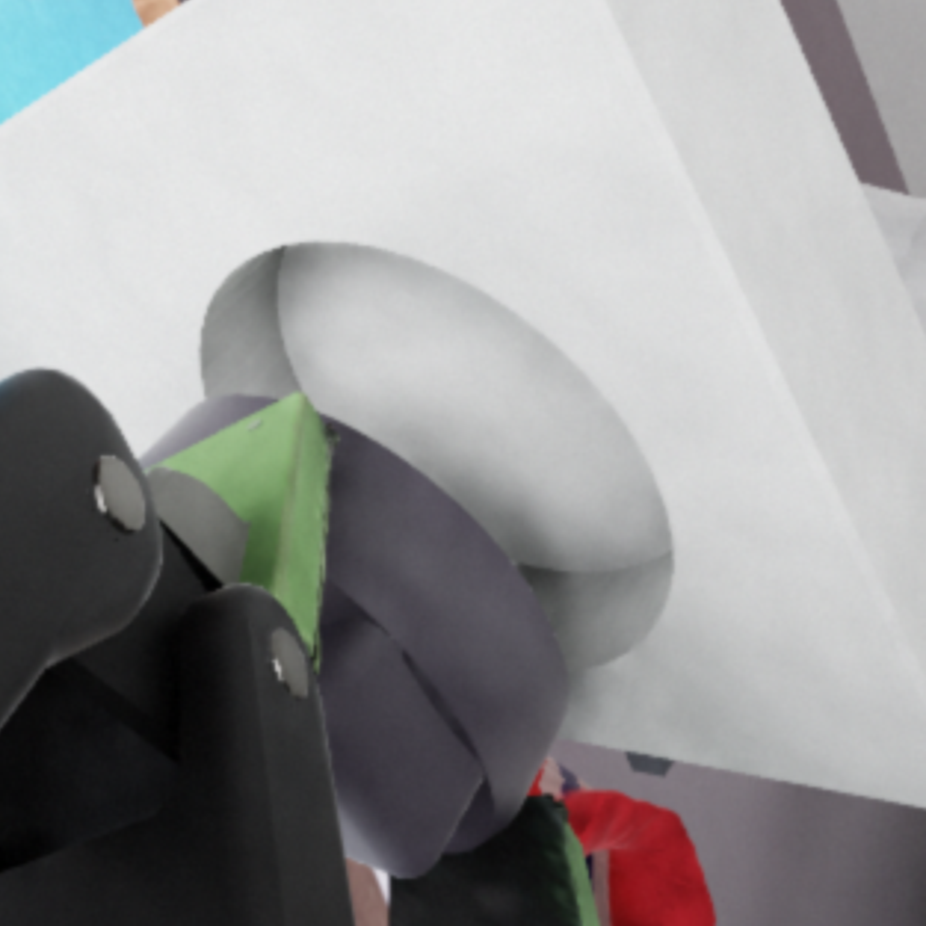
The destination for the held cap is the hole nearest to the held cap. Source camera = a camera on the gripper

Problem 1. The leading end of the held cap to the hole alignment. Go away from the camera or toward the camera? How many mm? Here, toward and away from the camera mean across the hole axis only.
toward, 22 mm
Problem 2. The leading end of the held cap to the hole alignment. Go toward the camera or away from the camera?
toward
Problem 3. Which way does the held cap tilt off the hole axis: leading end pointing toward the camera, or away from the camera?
toward
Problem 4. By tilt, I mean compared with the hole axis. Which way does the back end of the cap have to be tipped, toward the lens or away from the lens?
Toward the lens
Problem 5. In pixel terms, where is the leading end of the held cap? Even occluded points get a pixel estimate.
(349, 577)
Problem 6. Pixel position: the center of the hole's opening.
(403, 470)
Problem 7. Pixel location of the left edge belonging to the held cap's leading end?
(176, 429)
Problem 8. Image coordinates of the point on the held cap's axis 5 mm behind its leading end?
(328, 604)
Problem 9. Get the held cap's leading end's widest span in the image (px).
488 px
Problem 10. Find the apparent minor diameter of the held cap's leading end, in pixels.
220 px
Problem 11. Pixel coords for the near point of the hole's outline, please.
(520, 315)
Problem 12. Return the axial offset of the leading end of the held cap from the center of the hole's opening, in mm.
3 mm
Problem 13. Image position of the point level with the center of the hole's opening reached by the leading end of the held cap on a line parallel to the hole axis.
(361, 561)
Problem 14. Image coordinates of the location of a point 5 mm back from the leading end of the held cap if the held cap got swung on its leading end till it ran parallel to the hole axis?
(328, 604)
